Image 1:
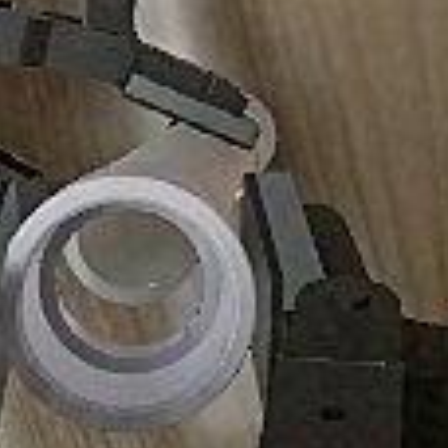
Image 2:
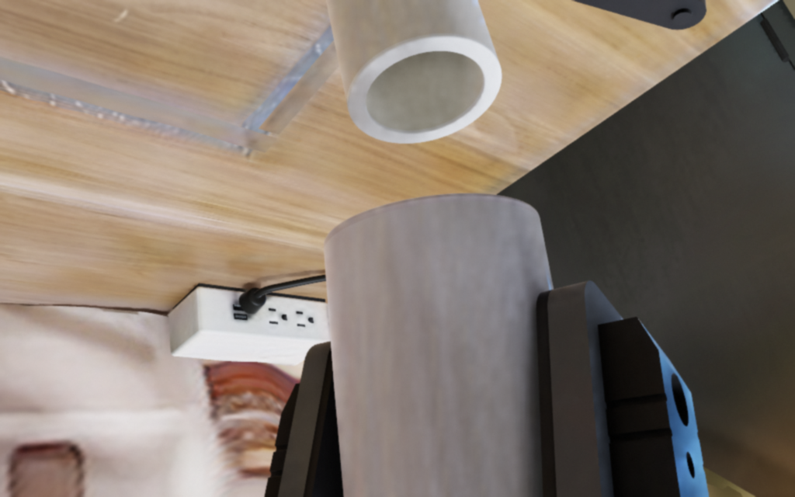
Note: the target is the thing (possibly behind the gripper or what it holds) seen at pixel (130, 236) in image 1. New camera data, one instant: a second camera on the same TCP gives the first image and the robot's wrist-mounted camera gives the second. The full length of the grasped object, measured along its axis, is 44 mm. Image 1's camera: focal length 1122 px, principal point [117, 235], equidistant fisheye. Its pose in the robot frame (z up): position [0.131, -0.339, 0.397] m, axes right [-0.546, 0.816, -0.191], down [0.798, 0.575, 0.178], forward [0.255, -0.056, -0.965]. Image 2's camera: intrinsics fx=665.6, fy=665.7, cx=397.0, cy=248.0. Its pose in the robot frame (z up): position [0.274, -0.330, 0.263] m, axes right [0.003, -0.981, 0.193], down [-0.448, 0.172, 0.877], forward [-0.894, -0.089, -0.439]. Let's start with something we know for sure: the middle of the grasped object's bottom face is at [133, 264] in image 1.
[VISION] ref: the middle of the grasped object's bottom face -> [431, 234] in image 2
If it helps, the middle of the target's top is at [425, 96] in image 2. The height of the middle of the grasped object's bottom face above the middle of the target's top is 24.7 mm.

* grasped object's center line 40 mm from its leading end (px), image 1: [126, 302]
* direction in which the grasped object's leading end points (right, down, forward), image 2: [-0.11, -0.95, 0.30]
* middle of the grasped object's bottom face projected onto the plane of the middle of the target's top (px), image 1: [157, 238]
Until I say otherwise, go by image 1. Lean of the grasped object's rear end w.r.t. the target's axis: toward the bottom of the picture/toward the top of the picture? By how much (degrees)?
up, 5°
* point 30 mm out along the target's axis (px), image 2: [467, 251]
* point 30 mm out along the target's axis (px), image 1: [97, 269]
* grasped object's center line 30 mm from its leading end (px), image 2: [457, 430]
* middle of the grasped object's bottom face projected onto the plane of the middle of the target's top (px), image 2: [400, 110]
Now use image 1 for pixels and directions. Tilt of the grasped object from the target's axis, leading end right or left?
left
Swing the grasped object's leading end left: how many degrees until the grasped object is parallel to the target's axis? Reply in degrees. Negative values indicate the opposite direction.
-9
